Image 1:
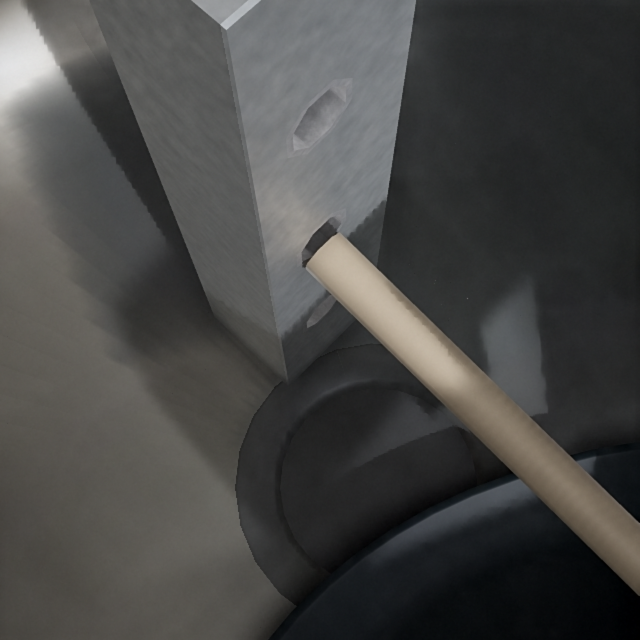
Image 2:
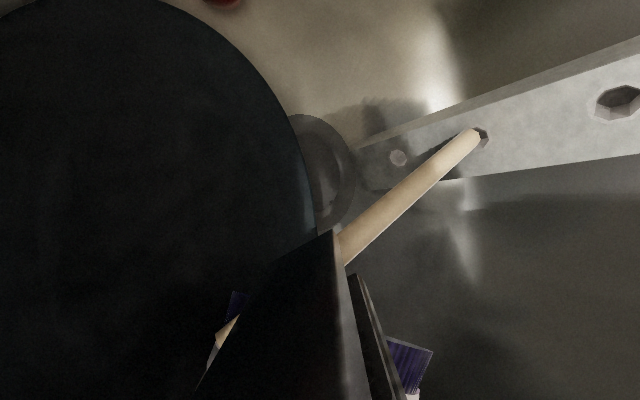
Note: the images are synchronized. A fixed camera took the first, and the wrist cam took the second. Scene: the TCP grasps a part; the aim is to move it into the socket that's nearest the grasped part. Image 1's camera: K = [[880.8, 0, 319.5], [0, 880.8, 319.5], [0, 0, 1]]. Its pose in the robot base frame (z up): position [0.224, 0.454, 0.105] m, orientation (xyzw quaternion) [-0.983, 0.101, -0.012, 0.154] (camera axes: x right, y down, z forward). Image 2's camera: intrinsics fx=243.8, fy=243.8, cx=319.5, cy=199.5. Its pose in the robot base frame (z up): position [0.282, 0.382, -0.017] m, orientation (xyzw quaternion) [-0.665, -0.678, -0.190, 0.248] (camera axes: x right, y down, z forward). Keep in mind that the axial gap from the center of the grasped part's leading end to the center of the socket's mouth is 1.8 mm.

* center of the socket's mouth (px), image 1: (321, 237)
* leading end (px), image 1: (322, 250)
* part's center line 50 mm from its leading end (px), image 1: (488, 412)
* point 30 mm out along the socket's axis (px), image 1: (424, 328)
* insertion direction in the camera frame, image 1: [-0.72, -0.66, 0.22]
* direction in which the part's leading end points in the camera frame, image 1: [-0.71, -0.70, 0.08]
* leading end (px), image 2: (469, 138)
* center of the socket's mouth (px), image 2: (474, 138)
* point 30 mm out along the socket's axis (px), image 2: (454, 163)
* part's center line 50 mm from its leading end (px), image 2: (417, 183)
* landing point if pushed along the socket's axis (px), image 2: (470, 136)
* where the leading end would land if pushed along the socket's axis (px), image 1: (316, 245)
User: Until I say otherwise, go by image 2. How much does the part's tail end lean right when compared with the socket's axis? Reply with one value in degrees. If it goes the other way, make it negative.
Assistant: -6.6
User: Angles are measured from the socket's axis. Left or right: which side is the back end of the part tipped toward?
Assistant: Left
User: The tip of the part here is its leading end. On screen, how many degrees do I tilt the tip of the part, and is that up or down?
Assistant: 4.7°, down
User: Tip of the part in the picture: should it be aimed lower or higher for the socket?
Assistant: lower
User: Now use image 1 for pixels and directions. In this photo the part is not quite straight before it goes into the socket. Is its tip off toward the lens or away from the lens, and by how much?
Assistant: Toward the lens, 7.7°
